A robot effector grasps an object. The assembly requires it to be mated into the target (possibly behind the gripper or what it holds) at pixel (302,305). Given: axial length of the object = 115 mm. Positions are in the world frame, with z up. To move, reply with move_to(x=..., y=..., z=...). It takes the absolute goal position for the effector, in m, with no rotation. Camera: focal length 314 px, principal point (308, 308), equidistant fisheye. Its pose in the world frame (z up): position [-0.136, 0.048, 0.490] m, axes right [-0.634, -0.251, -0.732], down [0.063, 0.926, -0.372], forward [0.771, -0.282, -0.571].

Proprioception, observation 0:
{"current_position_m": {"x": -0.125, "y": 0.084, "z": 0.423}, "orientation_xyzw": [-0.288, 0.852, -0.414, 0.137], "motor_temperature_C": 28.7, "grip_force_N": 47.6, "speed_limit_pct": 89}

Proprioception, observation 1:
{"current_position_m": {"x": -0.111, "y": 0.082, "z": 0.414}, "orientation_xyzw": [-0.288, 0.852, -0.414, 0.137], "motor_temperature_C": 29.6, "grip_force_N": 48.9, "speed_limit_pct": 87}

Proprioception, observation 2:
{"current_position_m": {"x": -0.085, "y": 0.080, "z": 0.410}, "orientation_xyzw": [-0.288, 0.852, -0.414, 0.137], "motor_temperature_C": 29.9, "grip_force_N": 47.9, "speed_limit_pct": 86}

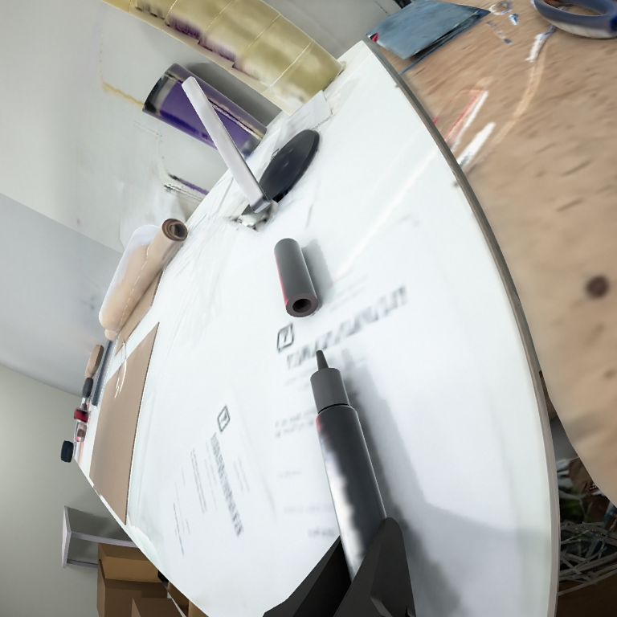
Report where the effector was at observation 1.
{"x": -0.111, "y": 0.082, "z": 0.414}
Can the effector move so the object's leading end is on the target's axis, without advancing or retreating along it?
move_to(x=-0.083, y=0.082, z=0.409)
